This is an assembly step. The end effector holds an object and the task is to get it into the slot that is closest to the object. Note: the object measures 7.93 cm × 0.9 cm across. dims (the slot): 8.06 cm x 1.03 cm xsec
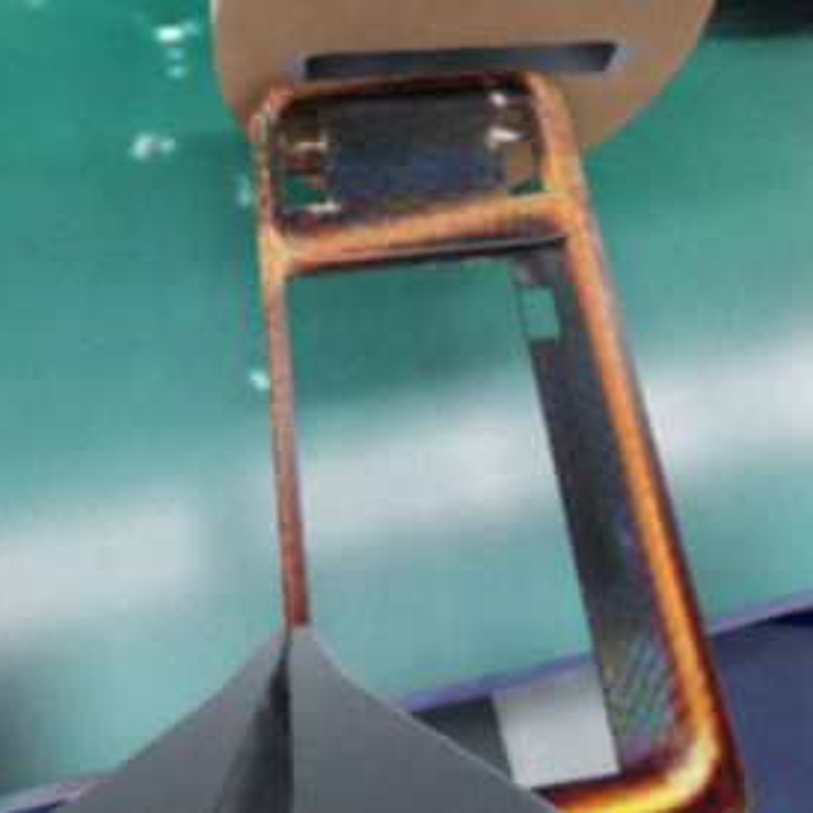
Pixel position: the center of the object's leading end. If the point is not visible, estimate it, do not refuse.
(403, 85)

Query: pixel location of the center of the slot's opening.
(462, 64)

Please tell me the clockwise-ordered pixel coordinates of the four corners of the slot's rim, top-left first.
(304, 55), (620, 40), (604, 72), (305, 87)

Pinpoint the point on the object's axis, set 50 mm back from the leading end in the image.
(432, 259)

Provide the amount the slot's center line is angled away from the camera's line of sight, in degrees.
46 degrees

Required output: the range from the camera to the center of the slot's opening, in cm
17.5 cm

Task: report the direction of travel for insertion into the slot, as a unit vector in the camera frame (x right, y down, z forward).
[-0.13, -0.89, 0.43]

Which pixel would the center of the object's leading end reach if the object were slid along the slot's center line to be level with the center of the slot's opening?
(403, 83)

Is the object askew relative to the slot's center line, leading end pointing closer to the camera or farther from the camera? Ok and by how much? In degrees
Closer, 5 degrees

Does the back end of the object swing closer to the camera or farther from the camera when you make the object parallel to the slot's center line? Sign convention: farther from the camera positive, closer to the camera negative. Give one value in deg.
-5

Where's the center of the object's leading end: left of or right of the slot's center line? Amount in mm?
Left, 15.9 mm

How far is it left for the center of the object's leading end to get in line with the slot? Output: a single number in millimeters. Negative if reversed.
-15.9

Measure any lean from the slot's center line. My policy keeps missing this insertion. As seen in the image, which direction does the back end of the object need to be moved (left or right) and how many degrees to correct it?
Right, 2 degrees

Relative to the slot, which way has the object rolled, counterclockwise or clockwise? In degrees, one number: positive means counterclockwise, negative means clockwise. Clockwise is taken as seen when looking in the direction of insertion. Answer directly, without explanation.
1

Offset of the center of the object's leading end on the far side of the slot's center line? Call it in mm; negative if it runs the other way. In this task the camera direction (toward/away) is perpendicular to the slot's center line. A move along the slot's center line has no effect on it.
0.5

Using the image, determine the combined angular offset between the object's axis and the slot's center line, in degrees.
6 degrees
